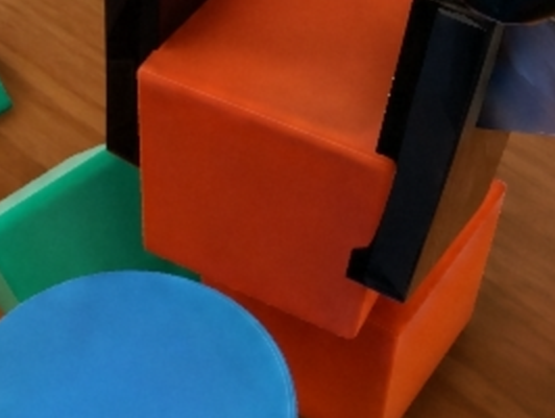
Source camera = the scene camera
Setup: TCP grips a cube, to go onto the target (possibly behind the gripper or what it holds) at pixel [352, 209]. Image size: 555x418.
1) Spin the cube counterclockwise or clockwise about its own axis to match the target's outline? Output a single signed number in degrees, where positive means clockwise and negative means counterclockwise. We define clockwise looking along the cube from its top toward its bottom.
6

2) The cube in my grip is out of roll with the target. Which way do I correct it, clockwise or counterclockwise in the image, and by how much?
Clockwise, by 6°.

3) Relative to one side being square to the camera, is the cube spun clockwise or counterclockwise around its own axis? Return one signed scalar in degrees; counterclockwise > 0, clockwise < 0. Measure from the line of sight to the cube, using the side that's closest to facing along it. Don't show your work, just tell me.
-19

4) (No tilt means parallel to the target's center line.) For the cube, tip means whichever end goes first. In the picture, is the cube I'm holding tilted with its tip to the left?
Yes

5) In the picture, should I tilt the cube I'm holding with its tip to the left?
No

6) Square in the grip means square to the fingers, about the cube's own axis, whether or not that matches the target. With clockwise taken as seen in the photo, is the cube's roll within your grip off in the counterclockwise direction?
Yes

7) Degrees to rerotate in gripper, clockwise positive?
+5°
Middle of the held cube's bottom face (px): [296, 214]
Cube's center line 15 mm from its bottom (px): [308, 129]
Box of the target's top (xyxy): [194, 99, 511, 339]
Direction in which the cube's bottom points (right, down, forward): [0.04, 0.55, 0.84]
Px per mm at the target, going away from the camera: 5.8
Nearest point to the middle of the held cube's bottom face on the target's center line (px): [354, 197]
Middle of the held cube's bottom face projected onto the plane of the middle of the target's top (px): [295, 226]
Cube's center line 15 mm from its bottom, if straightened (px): [300, 128]
